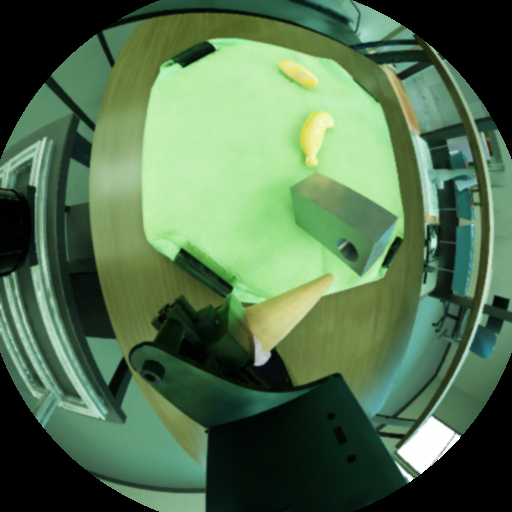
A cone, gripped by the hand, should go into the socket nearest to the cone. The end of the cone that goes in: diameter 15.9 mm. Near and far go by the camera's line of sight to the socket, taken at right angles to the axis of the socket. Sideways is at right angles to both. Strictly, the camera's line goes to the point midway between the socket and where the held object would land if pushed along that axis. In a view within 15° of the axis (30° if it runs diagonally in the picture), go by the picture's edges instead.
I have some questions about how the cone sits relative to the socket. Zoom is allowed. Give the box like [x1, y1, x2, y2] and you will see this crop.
[240, 200, 390, 350]
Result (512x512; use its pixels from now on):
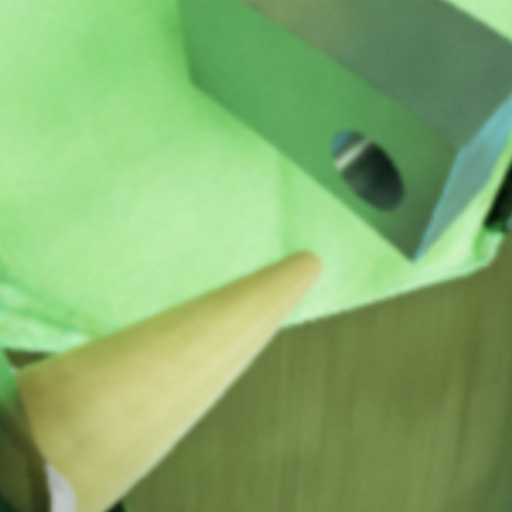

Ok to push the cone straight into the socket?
Not yet. Swing the cone's rear end 4.2° down in the image and 5.0° towards the camera, pivoting on its leading end. Shift the cone 5.5 mm up in the image. Then push it straight in.
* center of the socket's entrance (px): (366, 171)
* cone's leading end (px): (318, 258)
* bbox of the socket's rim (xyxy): [331, 130, 404, 211]
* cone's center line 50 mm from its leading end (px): (80, 426)
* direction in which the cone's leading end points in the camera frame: [0.83, -0.55, 0.04]
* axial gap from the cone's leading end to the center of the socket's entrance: 19.0 mm
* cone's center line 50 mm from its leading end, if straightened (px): (91, 445)
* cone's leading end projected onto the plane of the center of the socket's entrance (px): (385, 194)
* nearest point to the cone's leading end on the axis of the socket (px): (298, 234)
